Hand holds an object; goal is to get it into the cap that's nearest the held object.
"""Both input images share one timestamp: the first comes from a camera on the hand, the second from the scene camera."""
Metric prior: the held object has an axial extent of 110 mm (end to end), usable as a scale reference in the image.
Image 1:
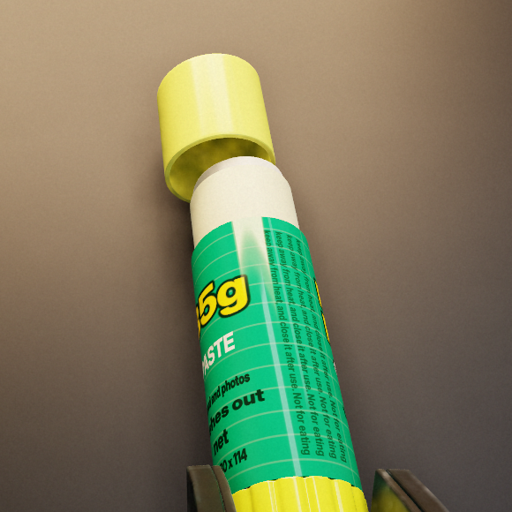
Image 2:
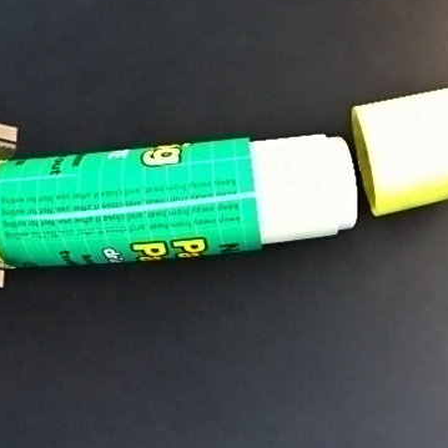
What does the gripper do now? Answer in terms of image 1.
Swing the object's tail end 9 degrees to the far side, pivoting on its leading end. Move the object 4.1 mm left and 1.7 mm to the near side. Then guide it straight in.
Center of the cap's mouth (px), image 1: [220, 172]
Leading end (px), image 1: [238, 190]
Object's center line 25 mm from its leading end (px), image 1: [249, 259]
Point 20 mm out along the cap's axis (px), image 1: [228, 232]
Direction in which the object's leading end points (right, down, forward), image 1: [-0.02, -0.81, 0.58]
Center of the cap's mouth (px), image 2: [363, 161]
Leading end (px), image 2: [346, 182]
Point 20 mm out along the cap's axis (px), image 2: [291, 176]
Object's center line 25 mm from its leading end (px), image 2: [253, 193]
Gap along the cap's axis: 5.8 mm
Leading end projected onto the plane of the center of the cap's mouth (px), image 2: [367, 177]
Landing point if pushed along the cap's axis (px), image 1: [235, 173]
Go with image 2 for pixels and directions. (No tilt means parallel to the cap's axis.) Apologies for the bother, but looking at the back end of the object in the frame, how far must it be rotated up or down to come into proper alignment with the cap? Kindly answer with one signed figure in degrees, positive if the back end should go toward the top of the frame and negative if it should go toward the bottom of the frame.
-4°
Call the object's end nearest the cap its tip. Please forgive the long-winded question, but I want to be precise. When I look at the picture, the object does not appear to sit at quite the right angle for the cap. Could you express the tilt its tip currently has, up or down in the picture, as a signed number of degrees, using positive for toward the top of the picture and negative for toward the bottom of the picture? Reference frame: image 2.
-4°
